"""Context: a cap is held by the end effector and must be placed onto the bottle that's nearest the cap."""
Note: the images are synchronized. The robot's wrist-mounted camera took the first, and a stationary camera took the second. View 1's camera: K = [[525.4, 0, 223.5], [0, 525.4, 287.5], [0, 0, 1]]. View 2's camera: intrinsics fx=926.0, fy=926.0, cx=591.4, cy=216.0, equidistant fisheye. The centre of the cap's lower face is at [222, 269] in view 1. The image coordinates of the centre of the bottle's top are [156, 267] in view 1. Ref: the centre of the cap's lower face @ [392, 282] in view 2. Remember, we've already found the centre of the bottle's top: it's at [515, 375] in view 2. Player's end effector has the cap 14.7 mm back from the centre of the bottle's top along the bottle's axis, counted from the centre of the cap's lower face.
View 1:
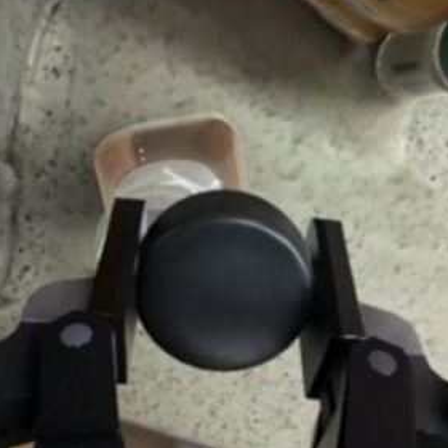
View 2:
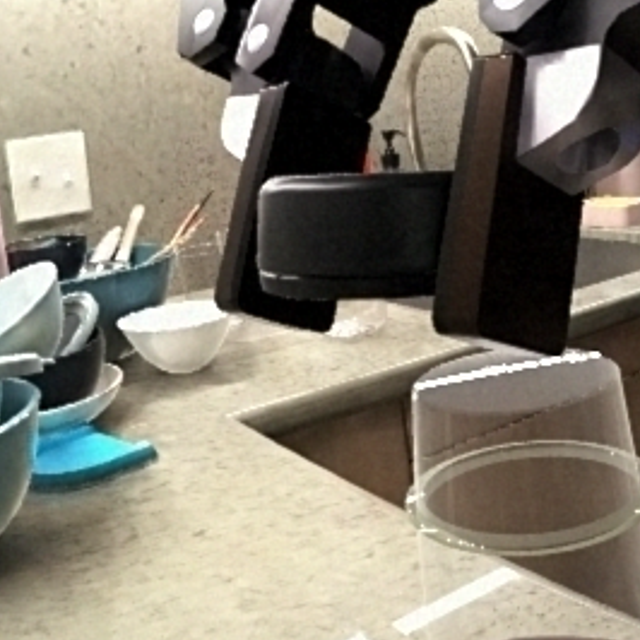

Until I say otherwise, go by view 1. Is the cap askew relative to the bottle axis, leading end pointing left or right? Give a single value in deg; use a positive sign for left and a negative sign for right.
+1
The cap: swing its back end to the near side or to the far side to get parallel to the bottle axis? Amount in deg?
6° to the near side
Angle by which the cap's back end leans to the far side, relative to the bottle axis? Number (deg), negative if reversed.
+6
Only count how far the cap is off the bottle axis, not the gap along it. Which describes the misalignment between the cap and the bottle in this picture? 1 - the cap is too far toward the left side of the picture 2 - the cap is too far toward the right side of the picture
2
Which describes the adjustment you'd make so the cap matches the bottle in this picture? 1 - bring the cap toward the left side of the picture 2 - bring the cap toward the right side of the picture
1
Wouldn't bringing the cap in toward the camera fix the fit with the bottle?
No
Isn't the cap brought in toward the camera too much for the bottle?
Yes
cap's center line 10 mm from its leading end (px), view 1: [223, 288]
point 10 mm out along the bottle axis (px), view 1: [152, 279]
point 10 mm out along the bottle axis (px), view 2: [509, 310]
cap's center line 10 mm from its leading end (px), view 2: [389, 215]
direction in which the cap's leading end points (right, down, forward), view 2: [0.03, 1.00, 0.05]
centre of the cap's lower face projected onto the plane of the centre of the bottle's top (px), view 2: [404, 375]
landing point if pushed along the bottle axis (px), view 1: [221, 252]
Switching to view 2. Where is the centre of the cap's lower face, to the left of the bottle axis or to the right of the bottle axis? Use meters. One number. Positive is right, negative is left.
-0.0166
